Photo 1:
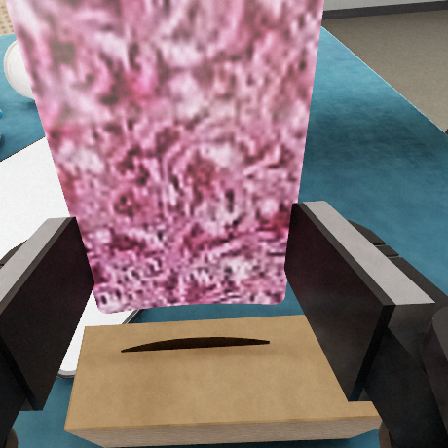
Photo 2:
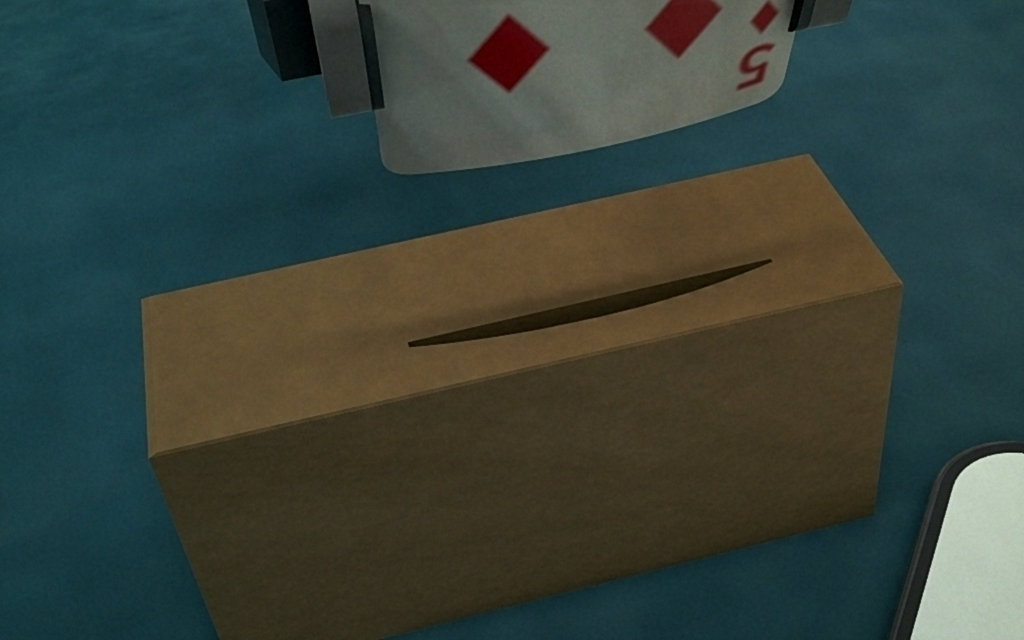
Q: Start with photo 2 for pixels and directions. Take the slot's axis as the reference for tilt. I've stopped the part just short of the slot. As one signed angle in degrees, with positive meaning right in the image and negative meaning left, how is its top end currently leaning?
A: 5°
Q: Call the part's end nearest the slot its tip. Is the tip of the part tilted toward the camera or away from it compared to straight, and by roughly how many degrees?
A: Away from the camera, 18°
